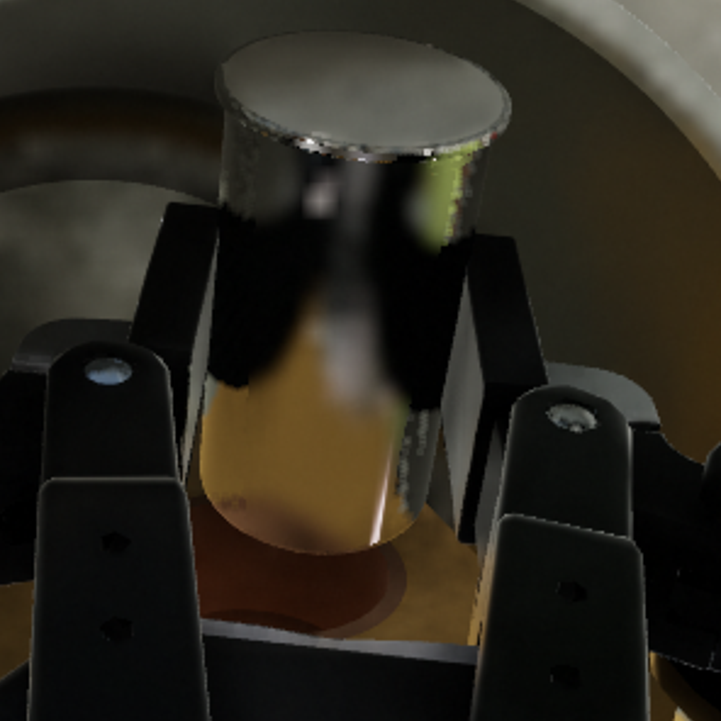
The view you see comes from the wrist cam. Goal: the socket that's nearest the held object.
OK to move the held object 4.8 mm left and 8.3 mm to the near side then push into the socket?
No. Swing the held object's back end 12° to the far side, pivoting on its leading end. Then make that move, and guide it straight in.
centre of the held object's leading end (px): x=313, y=477
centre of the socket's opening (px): x=268, y=560
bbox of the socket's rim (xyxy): [147, 498, 389, 634]
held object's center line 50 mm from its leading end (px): x=353, y=159

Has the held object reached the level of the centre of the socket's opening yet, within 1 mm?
no
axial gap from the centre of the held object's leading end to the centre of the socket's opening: 8.9 mm
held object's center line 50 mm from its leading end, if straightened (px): x=356, y=132
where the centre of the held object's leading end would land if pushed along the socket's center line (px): x=306, y=533
